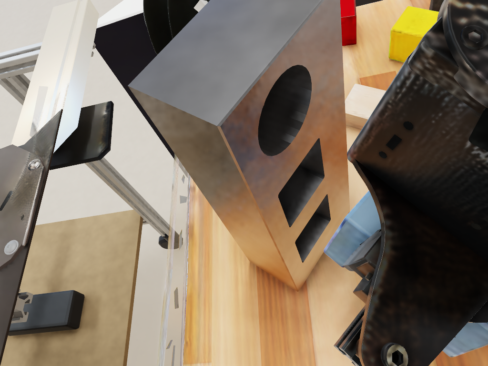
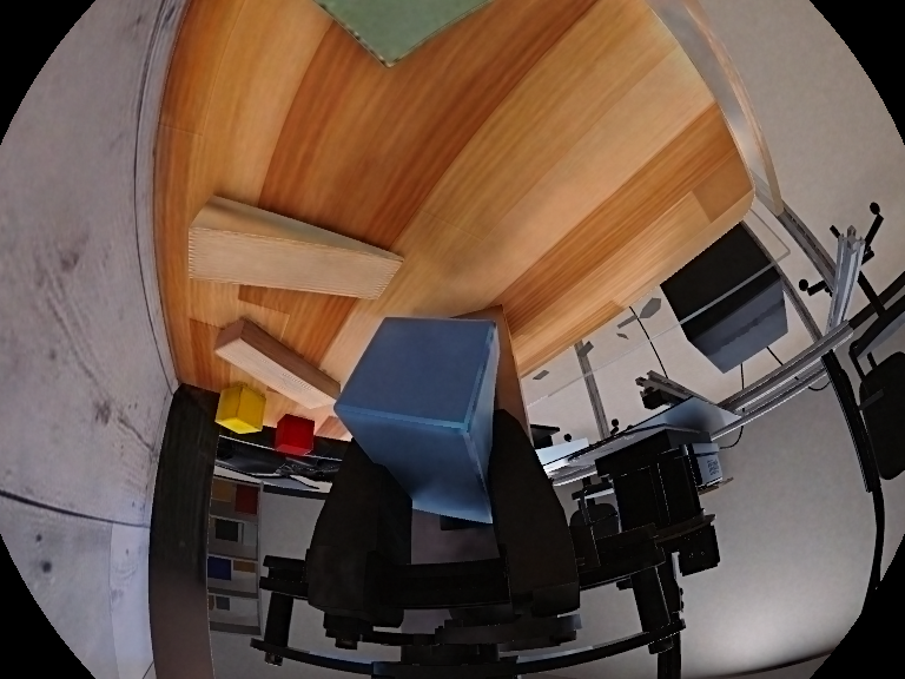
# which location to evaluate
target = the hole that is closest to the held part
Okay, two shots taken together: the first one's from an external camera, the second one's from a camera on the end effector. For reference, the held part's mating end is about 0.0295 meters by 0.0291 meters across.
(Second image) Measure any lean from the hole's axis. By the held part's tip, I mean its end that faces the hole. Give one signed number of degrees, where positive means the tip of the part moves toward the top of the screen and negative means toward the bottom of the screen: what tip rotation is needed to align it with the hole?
14

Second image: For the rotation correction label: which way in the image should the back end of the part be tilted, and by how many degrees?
Left, 6°

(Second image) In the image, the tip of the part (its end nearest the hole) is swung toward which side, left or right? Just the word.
left

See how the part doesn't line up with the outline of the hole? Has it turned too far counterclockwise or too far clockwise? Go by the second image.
clockwise

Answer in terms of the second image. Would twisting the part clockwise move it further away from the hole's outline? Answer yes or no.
Yes

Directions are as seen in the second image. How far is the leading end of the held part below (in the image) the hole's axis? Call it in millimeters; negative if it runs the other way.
-1.3

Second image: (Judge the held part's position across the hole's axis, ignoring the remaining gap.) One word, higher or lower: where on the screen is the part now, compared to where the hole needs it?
higher
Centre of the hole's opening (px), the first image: [303, 185]
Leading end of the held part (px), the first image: [351, 213]
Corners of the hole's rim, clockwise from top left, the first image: [319, 136], [325, 176], [289, 228], [277, 195]
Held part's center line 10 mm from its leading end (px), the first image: [372, 229]
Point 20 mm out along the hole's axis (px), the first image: [345, 204]
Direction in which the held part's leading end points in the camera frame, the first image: [-0.74, -0.60, 0.31]
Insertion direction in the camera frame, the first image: [-0.78, -0.41, 0.48]
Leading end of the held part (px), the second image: [462, 478]
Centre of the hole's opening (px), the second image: [473, 490]
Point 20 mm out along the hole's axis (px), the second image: [460, 483]
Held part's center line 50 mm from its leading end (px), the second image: [427, 395]
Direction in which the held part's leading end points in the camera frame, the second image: [0.18, 0.71, 0.68]
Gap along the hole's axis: 24.1 mm
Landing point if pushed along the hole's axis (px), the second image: [477, 486]
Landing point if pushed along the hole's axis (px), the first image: [301, 189]
